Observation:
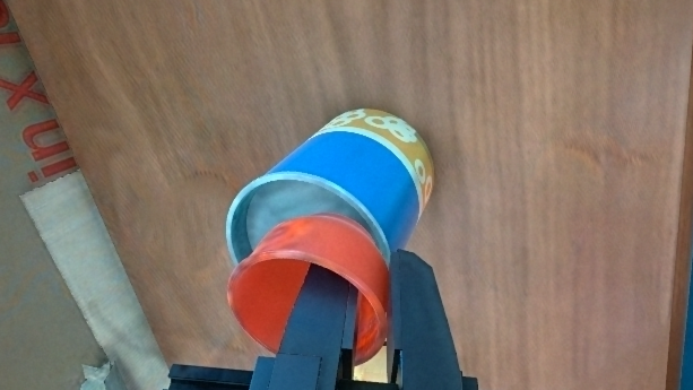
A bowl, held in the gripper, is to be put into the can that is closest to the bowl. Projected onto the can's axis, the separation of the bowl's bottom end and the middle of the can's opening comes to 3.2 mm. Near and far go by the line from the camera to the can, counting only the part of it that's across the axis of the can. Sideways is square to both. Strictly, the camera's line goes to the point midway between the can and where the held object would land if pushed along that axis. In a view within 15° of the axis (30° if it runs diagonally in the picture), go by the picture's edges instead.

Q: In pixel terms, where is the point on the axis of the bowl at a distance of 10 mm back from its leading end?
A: [326, 264]
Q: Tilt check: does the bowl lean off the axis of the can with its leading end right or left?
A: left
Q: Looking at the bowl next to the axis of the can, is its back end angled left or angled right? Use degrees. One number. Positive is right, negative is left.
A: 8
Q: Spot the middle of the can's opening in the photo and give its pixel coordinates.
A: [303, 256]
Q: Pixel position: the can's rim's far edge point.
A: [269, 302]
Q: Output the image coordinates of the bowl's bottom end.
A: [335, 244]
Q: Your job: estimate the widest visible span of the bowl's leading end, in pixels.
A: 86 px
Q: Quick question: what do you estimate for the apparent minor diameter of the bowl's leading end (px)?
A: 62 px
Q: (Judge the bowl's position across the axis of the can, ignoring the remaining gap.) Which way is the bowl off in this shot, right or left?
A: It's off to the right.
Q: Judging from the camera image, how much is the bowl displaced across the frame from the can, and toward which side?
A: 6.3 mm toward the right
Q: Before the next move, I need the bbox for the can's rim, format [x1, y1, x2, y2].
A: [230, 180, 383, 323]
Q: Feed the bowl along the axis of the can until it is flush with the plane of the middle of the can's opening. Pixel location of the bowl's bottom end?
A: [339, 239]
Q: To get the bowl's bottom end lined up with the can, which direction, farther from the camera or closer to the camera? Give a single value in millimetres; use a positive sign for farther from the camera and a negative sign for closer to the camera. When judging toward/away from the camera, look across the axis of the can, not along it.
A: 15.7
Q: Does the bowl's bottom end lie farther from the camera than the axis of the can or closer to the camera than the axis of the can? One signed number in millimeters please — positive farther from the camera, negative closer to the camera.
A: -15.7
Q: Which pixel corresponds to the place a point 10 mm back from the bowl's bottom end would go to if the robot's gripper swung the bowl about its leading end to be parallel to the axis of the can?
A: [323, 261]
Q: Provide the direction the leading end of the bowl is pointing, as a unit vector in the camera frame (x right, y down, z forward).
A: [0.24, -0.55, 0.80]
